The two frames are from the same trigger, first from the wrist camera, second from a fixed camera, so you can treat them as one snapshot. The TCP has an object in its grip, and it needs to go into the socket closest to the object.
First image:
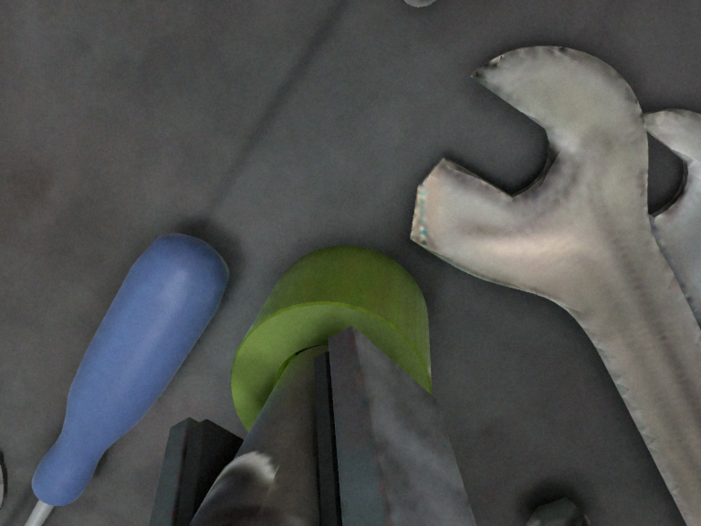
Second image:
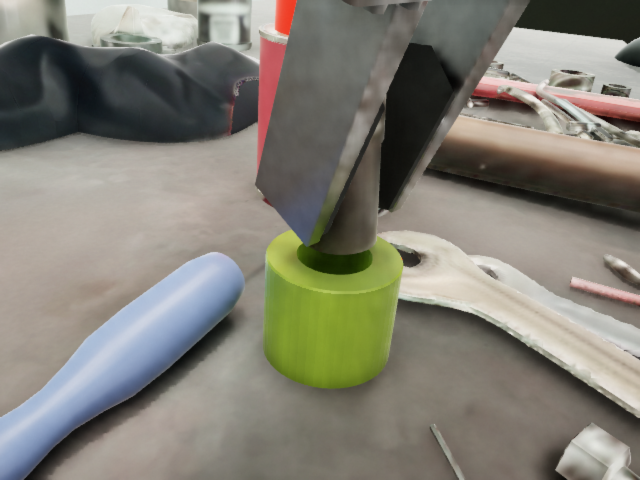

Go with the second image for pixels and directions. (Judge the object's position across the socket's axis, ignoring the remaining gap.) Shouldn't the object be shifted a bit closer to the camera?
Yes
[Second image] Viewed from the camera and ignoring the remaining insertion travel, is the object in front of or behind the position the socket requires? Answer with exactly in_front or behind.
behind
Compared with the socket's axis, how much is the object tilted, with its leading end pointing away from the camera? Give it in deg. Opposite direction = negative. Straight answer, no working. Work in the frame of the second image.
-1
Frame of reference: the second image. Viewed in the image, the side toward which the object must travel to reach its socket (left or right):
Left
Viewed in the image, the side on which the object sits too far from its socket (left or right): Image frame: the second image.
Right
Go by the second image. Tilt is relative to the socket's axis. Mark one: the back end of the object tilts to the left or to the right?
left
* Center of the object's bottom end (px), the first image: [334, 396]
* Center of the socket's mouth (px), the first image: [328, 396]
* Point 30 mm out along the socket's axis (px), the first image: [298, 519]
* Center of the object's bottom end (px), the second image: [340, 238]
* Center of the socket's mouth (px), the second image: [334, 254]
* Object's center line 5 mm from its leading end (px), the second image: [340, 221]
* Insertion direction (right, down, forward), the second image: [-0.07, 0.88, 0.46]
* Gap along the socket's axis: 4 mm
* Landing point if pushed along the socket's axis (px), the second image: [339, 250]
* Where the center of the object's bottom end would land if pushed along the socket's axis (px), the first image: [337, 384]
